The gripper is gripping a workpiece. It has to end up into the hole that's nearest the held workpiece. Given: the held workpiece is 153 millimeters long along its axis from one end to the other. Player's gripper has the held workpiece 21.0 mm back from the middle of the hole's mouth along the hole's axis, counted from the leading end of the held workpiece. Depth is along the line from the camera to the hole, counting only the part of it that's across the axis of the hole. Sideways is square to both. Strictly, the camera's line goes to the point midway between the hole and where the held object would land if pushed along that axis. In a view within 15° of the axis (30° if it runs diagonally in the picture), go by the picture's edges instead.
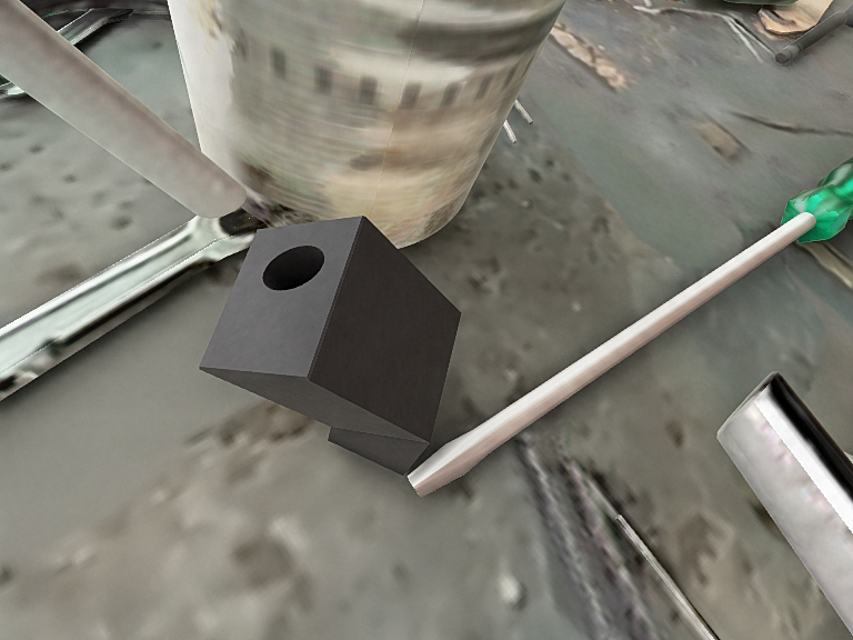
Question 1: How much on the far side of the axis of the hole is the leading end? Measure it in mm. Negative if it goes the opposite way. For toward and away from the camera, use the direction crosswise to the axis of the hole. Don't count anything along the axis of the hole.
-2.9
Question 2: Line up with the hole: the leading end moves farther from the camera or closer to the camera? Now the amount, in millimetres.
Farther, 2.9 mm
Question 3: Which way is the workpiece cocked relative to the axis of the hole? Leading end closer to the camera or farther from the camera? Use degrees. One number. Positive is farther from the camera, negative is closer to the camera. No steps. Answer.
-1
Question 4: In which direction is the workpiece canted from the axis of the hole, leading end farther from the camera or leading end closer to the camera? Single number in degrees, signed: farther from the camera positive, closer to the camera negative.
-1
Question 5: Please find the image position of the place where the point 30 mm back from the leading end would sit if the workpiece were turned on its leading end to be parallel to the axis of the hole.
[43, 66]
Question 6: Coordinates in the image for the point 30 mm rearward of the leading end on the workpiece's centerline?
[43, 65]
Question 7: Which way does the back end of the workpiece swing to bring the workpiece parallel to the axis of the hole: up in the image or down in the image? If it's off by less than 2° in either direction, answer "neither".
neither
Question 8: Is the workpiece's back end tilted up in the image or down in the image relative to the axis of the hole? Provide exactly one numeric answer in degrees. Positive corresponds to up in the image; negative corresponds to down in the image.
0
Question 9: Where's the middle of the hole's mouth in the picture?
[292, 267]
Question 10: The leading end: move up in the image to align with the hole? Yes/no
No
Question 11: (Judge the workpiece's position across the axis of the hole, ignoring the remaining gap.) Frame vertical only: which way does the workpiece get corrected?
Toward the bottom
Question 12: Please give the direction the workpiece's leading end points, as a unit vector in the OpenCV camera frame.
[0.49, 0.44, 0.75]
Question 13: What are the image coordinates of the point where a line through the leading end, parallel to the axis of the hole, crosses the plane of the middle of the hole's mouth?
[304, 266]
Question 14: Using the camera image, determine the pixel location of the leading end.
[224, 204]
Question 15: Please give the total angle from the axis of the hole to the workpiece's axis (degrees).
1°
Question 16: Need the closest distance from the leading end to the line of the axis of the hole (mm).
3.5 mm
